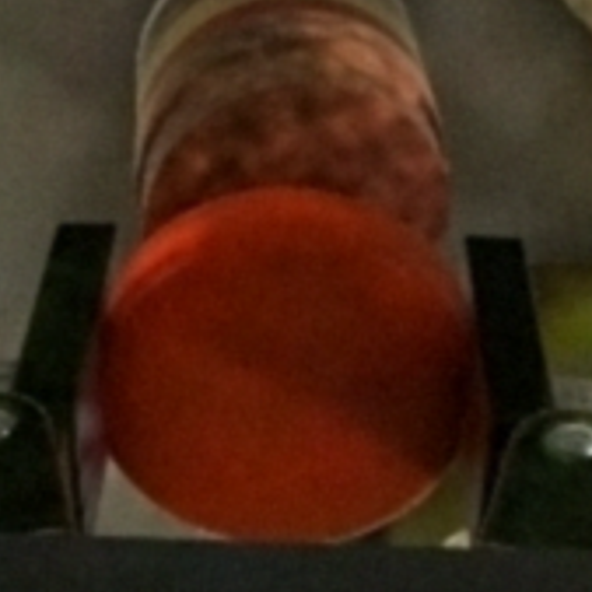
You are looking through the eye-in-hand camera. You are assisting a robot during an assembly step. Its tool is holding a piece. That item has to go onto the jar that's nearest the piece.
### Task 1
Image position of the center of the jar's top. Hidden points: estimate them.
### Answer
(297, 222)
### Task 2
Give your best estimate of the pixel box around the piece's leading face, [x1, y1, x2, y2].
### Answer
[100, 185, 473, 498]
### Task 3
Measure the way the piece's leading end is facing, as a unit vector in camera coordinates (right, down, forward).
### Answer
[0.06, -0.54, 0.84]
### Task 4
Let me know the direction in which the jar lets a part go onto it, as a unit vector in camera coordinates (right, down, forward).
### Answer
[-0.08, -0.56, 0.82]
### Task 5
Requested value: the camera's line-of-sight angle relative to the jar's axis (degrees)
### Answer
31 degrees
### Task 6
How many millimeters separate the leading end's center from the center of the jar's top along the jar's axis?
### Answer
27.2 mm
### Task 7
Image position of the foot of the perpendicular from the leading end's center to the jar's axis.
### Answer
(322, 343)
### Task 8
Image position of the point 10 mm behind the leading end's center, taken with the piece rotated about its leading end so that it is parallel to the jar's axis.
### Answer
(295, 403)
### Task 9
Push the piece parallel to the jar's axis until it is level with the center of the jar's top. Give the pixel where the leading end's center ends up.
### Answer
(264, 230)
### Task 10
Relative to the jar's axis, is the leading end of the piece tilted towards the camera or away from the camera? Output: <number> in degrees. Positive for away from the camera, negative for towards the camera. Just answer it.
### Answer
3
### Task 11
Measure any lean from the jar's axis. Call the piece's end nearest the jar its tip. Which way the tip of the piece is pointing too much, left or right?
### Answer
It points too much to the right.
